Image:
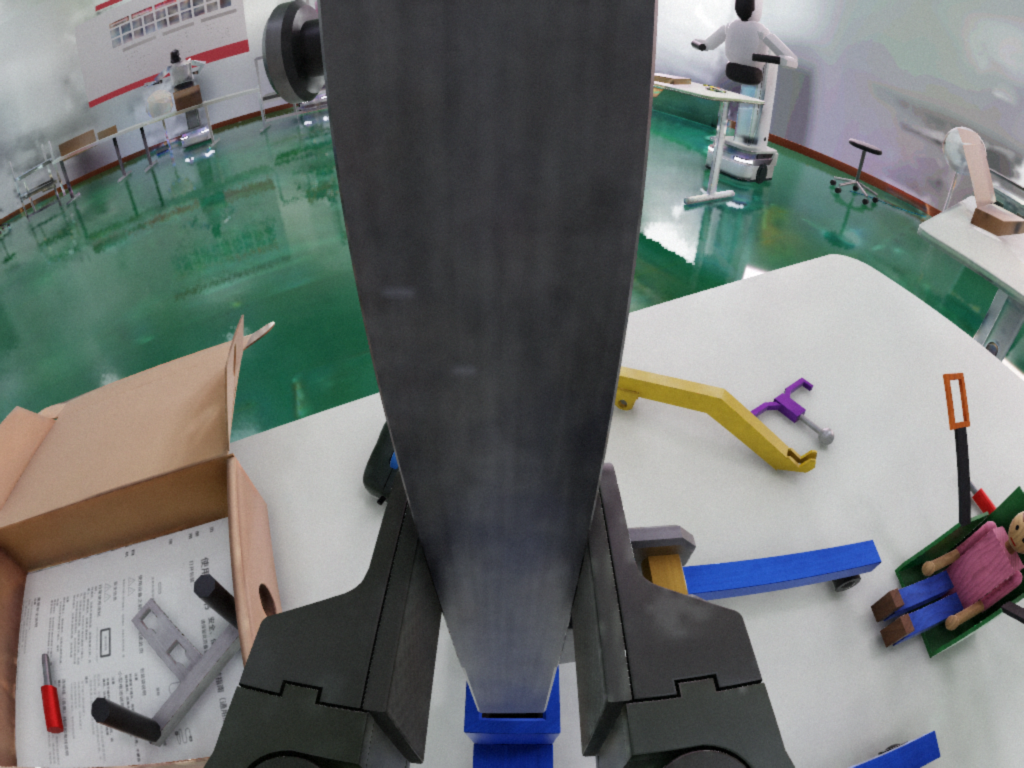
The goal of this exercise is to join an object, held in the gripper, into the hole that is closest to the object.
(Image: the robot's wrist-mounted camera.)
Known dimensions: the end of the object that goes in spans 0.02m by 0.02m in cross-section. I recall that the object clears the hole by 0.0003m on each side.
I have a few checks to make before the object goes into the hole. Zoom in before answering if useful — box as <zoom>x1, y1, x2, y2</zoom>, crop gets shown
<zoom>440, 598, 610, 768</zoom>
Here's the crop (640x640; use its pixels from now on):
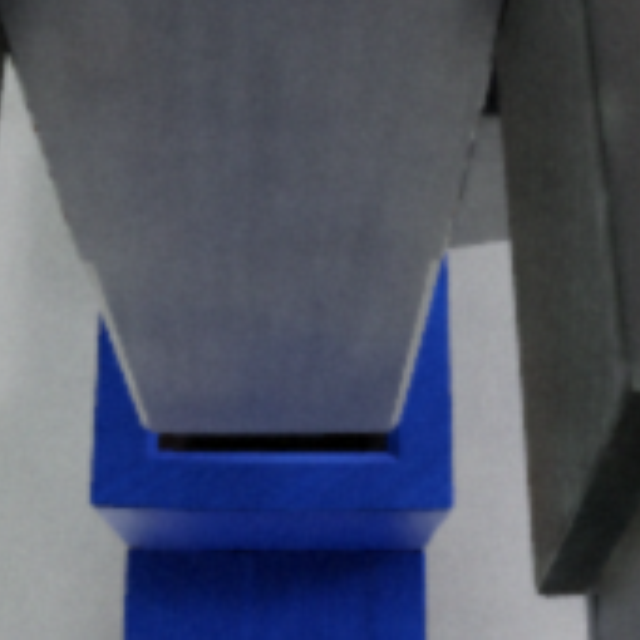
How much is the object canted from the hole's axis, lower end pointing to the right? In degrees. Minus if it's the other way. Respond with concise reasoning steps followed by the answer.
Lower end at (270, 321)
50 mm back along its center line: (261, 104)
If it were straight, that would be at (259, 135)
The difference has a component of 1.8 px to the right
At about 17.65 px/mm, that's 1.8 / 17.65 = 0.1 mm
Its tail end leans asin(0.1 / 50) = 0° that way
=> 0
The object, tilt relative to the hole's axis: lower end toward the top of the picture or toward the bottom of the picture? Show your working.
Lower end at (270, 321)
50 mm back along its center line: (261, 104)
If it were straight, that would be at (259, 135)
The difference has a component of 31.8 px toward the top of the picture
At about 15.98 px/mm, that's 31.8 / 15.98 = 2.0 mm
Its tail end leans asin(2.0 / 50) = 2° that way, so its lower end points toward the bottom of the picture
=> down
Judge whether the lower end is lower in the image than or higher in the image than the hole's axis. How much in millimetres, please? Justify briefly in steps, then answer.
Lower end at (270, 321), hole at (273, 347)
Gap along the axis ≈ 20.7 mm
Pushed straight in, it lands at (272, 367)
Its miss has a component of 20.2 px toward the bottom of the picture
Scale that way ≈ 10.12 px/mm
Offset = 20.2 / 10.12 = 2.0 mm
=> lower, 2.0 mm
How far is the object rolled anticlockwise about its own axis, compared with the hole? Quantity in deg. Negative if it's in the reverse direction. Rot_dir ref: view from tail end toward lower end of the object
+1
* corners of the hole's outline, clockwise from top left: (160, 239), (389, 241), (392, 456), (151, 453)
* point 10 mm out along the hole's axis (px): (272, 325)
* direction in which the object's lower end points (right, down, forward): [0.01, 0.77, 0.64]
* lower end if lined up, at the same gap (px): (271, 298)
